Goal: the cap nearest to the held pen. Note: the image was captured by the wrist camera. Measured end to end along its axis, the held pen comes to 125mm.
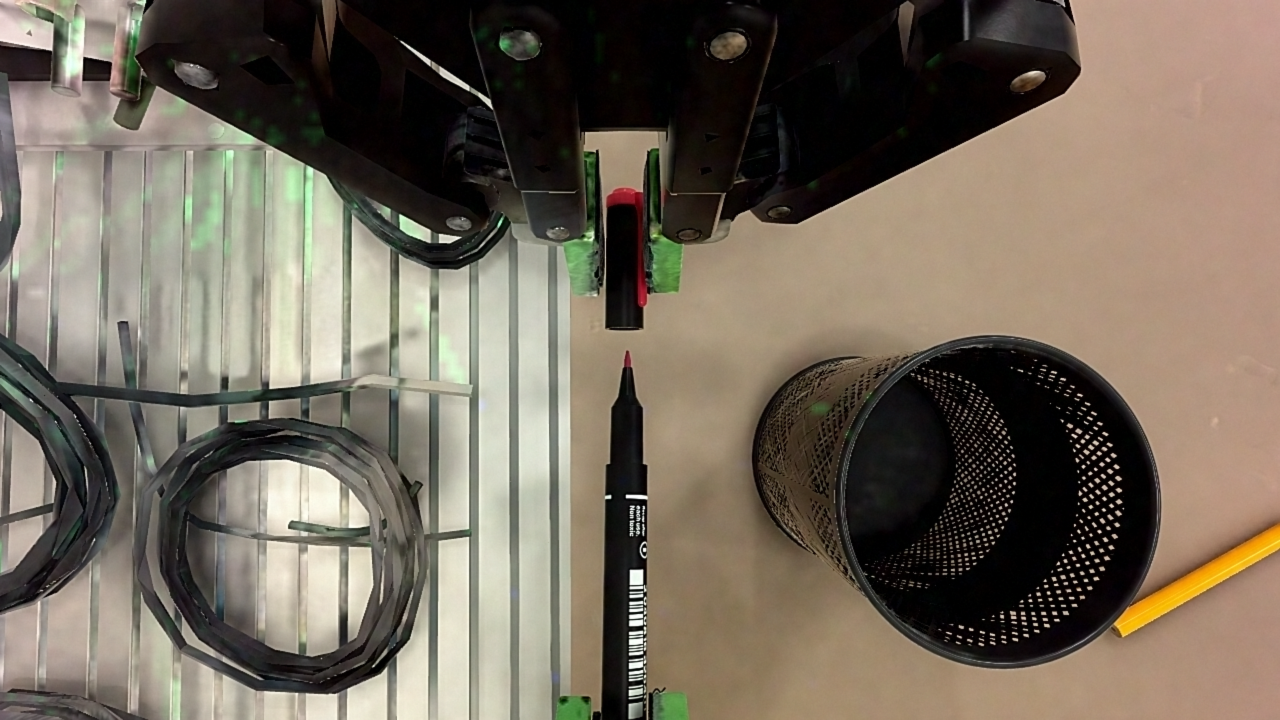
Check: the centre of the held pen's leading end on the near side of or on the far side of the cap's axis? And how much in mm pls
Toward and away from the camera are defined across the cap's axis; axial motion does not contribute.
Hard to tell from this view: probably between 7 mm to the near side and 6 mm to the far side. A closer look or another angle would help.
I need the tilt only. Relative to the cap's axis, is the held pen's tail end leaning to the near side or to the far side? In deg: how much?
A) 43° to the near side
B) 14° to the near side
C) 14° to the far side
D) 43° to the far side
B
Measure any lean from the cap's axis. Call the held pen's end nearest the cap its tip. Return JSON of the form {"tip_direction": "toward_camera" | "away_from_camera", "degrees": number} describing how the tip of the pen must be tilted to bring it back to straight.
{"tip_direction": "toward_camera", "degrees": 14}
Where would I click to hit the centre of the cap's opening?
[624, 329]
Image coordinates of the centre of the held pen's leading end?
[627, 350]
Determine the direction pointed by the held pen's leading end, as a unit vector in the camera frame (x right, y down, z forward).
[0.00, -0.96, 0.28]
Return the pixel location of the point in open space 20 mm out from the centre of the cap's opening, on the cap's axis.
[624, 401]
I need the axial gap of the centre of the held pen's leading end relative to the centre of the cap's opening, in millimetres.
6
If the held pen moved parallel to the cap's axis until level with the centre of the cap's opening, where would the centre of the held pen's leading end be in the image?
[627, 327]
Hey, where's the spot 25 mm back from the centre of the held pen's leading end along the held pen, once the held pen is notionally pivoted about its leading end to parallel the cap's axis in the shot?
[627, 442]
